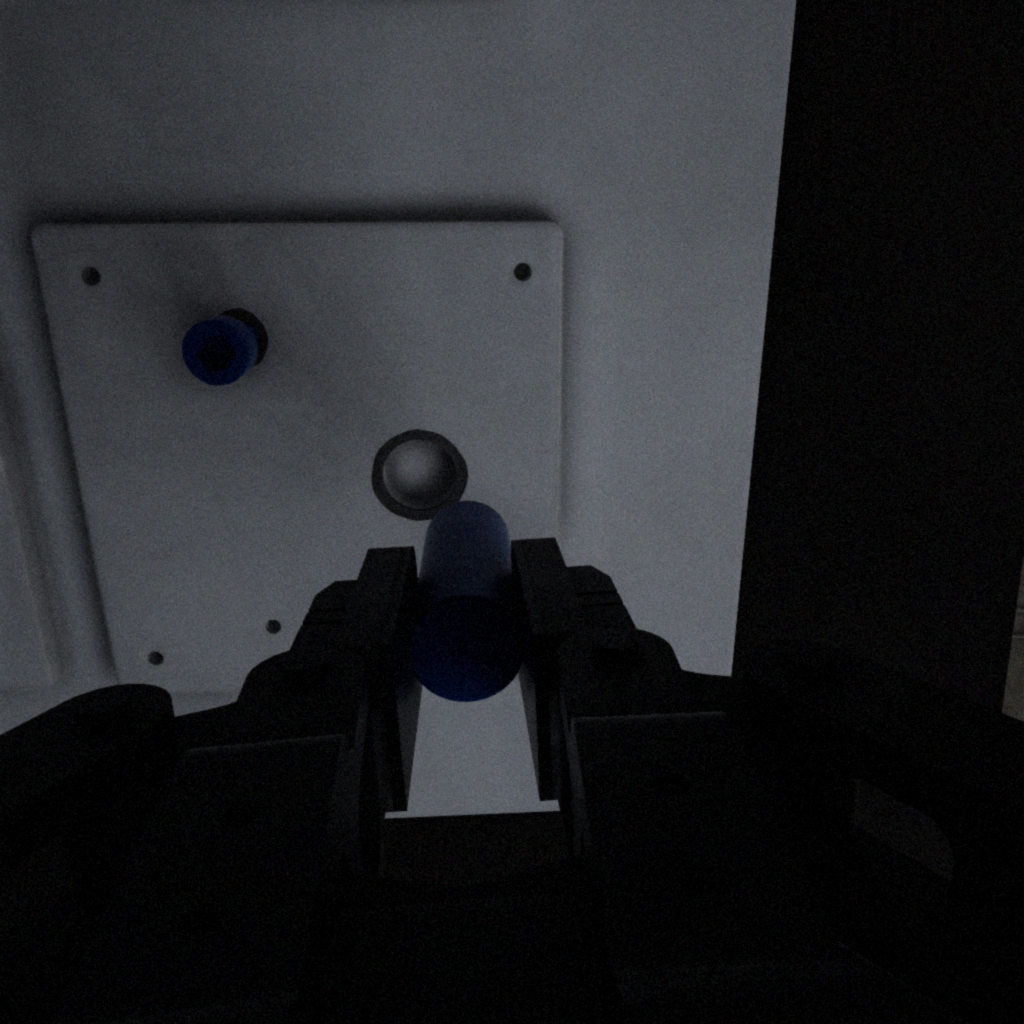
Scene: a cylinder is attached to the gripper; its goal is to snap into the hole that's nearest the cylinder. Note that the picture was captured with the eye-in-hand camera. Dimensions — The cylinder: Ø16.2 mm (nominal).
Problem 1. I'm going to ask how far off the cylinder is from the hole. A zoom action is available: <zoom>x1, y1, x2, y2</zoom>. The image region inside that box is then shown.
<zoom>250, 360, 610, 720</zoom>
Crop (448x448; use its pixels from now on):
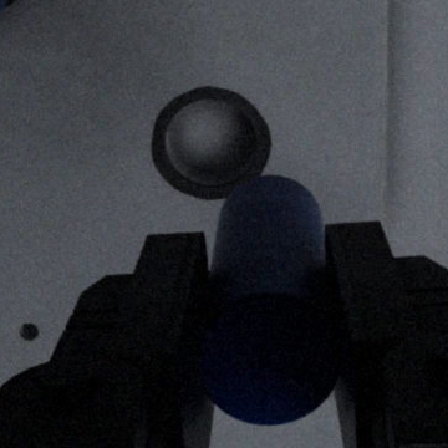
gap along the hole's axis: 34 mm

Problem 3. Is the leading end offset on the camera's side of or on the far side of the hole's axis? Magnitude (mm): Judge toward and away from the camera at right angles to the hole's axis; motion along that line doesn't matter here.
far side, 2 mm

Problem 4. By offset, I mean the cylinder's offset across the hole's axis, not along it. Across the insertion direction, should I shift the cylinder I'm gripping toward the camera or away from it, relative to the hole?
I should shift it toward the camera.
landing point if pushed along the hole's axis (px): (269, 157)

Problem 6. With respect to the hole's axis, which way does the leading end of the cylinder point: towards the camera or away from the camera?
away
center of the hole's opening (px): (211, 144)
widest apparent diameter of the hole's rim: 93 px
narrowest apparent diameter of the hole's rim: 87 px
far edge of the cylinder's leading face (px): (266, 272)
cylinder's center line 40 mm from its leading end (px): (269, 329)
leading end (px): (270, 224)
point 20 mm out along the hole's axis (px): (205, 179)
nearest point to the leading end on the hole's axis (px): (201, 208)

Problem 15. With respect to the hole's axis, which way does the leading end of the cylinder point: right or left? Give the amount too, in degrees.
right, 1°

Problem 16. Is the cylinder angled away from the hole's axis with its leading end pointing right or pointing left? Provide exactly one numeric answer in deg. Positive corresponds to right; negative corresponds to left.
+1
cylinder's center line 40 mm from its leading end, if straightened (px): (272, 347)
